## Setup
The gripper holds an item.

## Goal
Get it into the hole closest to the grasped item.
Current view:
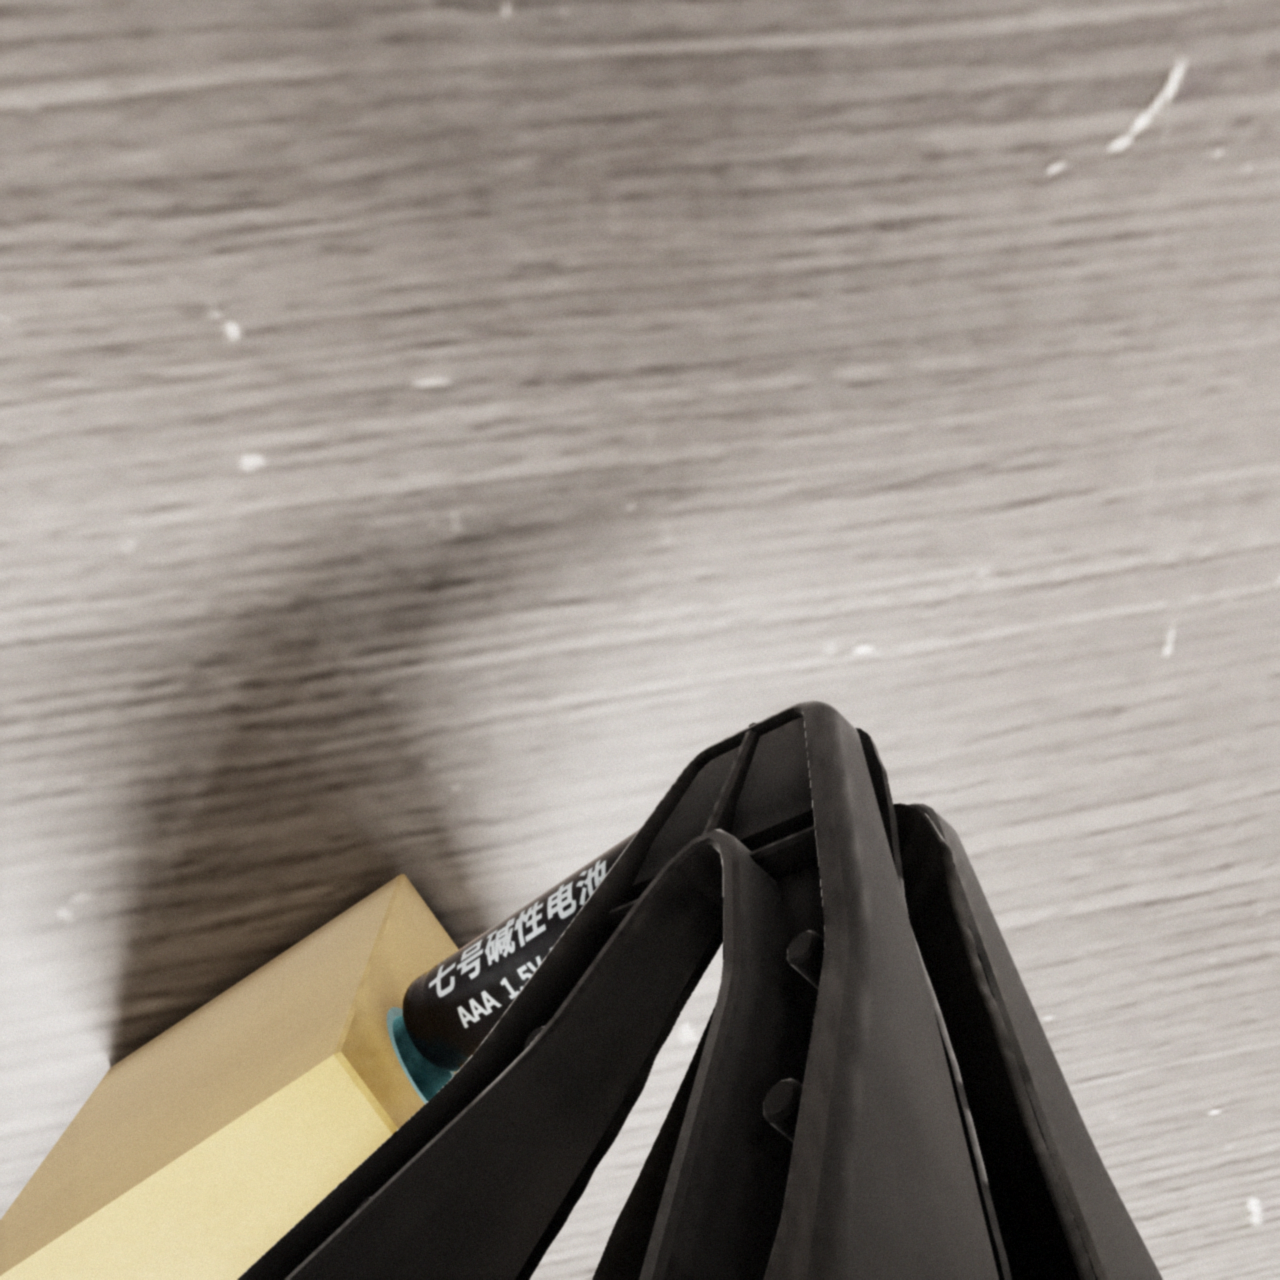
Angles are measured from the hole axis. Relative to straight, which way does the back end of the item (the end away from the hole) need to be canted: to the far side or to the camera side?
Far side

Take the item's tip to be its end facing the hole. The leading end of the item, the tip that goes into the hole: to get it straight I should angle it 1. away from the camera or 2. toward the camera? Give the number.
2

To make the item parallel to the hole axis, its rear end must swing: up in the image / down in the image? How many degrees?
1° up
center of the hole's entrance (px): (428, 1069)
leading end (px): (438, 1025)
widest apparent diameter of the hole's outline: 123 px
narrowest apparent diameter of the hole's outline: 36 px
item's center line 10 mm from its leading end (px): (504, 983)
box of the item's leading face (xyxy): [398, 977, 477, 1074]
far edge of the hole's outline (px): (442, 1058)
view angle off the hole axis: 73°
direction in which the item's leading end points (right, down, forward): [-0.71, 0.53, 0.46]
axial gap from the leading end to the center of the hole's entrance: 3.1 mm
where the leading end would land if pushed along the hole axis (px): (413, 1042)
